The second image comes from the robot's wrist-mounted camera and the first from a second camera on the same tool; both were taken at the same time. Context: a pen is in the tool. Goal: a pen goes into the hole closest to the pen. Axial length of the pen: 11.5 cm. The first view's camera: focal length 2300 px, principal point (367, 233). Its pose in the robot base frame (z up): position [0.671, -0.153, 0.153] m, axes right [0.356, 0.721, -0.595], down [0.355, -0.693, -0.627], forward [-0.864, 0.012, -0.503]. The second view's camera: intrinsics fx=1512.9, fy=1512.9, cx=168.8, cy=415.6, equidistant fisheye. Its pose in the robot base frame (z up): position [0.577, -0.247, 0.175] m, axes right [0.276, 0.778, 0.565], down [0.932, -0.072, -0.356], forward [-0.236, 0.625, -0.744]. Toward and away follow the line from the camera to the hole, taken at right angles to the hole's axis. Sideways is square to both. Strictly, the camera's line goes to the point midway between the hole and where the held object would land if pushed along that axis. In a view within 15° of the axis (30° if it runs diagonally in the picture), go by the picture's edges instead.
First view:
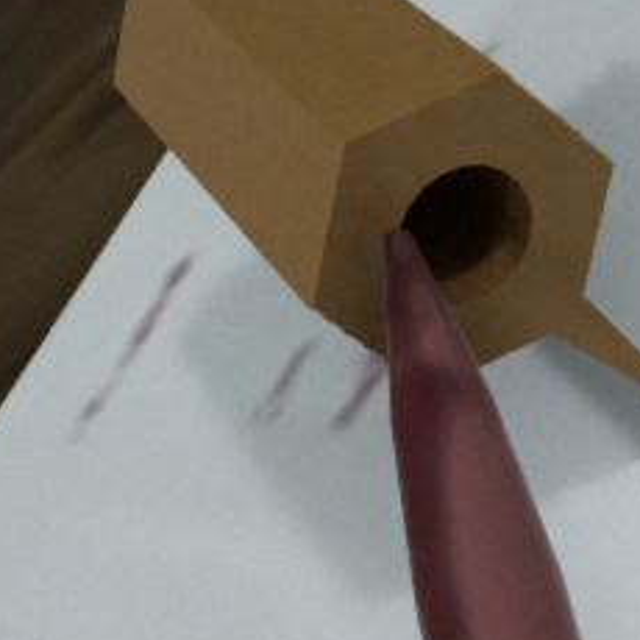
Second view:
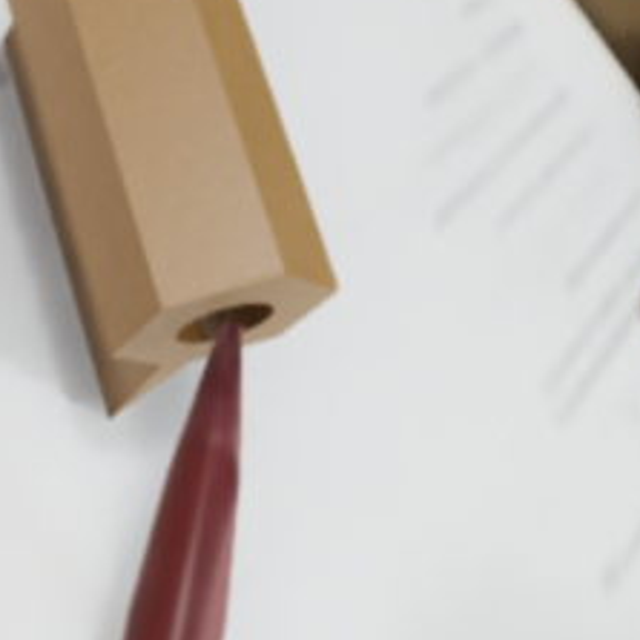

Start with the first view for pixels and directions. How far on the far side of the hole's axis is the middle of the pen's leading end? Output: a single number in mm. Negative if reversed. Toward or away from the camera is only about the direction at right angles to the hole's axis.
-5.2

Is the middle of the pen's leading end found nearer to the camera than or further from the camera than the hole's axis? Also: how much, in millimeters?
Nearer, 5.2 mm

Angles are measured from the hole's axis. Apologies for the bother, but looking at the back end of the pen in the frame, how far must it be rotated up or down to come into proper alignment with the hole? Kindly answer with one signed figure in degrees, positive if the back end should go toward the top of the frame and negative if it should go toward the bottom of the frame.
+23°

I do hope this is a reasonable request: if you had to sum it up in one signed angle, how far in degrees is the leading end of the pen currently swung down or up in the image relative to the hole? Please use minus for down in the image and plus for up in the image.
+23°
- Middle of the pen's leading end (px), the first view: (395, 232)
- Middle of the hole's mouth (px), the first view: (465, 235)
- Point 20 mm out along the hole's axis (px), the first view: (591, 348)
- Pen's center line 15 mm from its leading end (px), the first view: (439, 403)
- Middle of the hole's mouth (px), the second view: (225, 323)
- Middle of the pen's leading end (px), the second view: (233, 318)
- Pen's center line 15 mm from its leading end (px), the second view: (205, 466)
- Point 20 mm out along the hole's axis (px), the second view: (282, 510)
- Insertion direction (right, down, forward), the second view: [-0.28, -0.93, 0.24]
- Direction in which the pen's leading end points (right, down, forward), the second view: [0.19, -0.94, 0.27]
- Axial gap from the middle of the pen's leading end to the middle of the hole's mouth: 1.6 mm
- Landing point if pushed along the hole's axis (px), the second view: (228, 304)
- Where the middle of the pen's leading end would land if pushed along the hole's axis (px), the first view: (387, 224)
